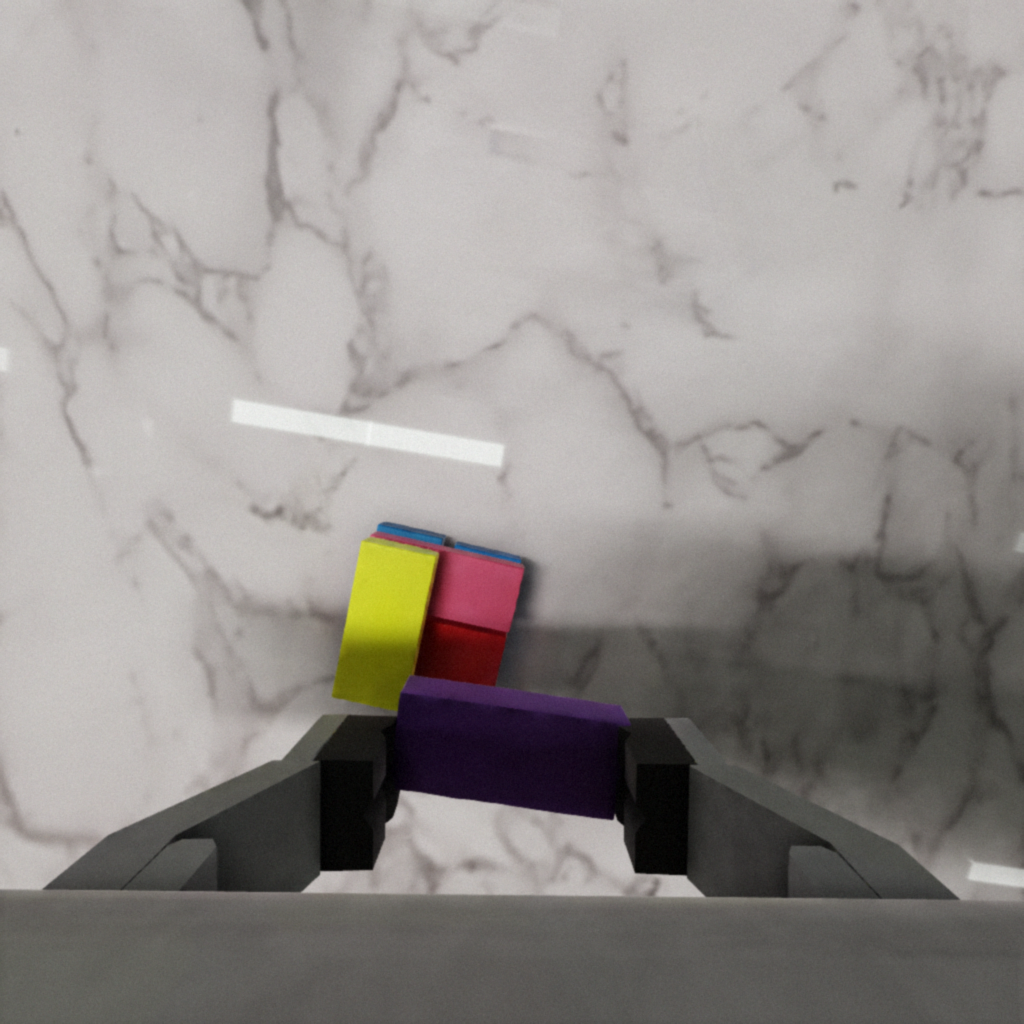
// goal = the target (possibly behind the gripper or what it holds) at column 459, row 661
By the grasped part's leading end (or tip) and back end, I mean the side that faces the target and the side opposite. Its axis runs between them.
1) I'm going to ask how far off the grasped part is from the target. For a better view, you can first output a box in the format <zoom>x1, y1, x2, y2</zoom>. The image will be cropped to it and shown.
<zoom>350, 510, 710, 870</zoom>
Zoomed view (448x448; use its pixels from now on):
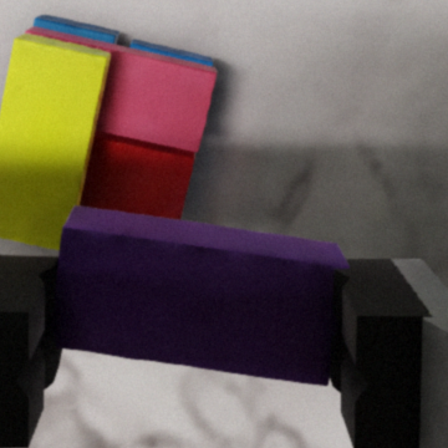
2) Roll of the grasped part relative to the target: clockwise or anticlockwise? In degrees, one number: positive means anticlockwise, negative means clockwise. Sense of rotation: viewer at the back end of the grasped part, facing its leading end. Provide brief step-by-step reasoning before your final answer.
Across its leading end, its midline runs from (65, 260) to (328, 297)
Matched to the target, that would run from (66, 251) to (326, 307)
So it's rolled about 4° anticlockwise
So: +4
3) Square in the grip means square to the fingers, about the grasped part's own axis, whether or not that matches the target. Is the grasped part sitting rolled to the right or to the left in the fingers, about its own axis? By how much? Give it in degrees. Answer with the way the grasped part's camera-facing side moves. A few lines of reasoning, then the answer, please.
Across its leading end, its midline runs from (65, 260) to (328, 297)
Square in the fingers, that would run from (64, 278) to (330, 280)
So it's rolled about 8° to the right
So: right, 8°
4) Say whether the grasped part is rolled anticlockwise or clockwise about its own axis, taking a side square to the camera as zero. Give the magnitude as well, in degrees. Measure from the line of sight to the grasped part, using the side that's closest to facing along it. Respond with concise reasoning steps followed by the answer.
Across its leading end, its midline runs from (65, 260) to (328, 297)
Square to the camera, that would run from (64, 278) to (330, 280)
So it's rolled about 8° clockwise
So: clockwise, 8°
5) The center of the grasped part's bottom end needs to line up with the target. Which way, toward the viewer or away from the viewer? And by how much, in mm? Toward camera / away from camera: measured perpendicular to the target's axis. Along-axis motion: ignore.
away, 1.9 mm
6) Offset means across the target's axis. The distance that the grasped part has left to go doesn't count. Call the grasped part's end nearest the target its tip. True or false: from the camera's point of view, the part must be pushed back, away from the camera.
True
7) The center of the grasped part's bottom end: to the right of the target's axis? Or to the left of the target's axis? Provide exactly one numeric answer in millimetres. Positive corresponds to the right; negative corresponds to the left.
+13.5
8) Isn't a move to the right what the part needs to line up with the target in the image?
No
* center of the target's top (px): (135, 188)
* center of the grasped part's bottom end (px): (197, 279)
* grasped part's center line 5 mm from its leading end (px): (197, 299)
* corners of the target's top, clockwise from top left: (93, 136), (196, 158), (176, 240), (75, 219)
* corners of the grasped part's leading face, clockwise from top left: (73, 203), (339, 242), (318, 352), (58, 315)
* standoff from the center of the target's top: 32.5 mm
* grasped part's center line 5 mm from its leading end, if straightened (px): (197, 299)
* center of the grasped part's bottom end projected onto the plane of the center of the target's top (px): (196, 187)
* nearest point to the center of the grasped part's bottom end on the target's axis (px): (112, 281)
